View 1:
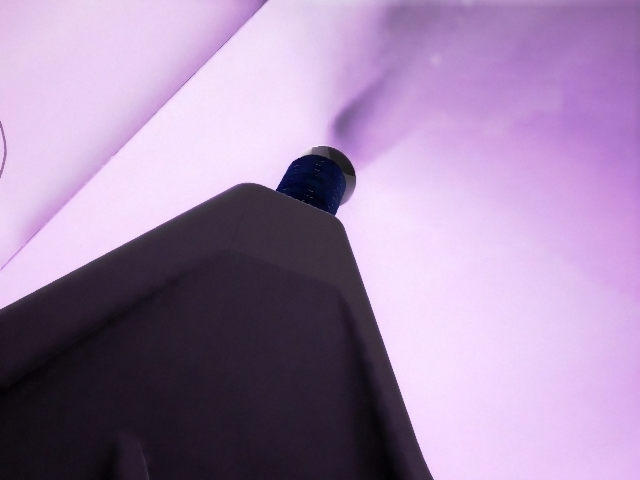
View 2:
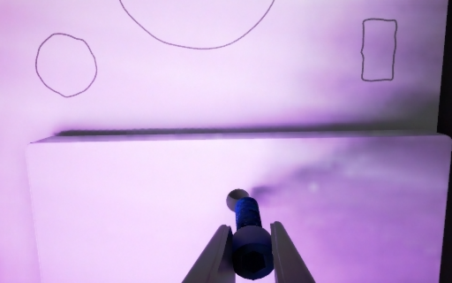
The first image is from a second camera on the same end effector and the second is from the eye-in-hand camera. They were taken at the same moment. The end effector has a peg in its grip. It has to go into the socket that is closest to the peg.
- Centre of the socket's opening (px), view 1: [324, 177]
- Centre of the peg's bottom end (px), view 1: [316, 181]
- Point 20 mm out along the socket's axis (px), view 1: [265, 233]
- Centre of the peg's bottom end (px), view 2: [246, 206]
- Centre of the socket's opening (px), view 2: [238, 200]
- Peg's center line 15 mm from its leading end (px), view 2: [249, 232]
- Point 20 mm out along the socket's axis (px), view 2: [240, 223]
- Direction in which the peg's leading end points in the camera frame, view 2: [-0.01, -0.36, 0.93]
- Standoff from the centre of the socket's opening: 7.1 mm
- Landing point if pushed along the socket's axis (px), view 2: [245, 199]
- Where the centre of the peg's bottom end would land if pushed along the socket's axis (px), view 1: [334, 164]
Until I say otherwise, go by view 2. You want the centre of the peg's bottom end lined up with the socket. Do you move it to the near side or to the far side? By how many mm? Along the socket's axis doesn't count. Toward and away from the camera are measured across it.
0.4 mm to the far side
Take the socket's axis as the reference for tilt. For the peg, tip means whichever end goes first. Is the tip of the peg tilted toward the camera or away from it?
toward
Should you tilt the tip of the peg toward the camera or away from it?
away
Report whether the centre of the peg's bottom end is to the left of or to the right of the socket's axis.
Right
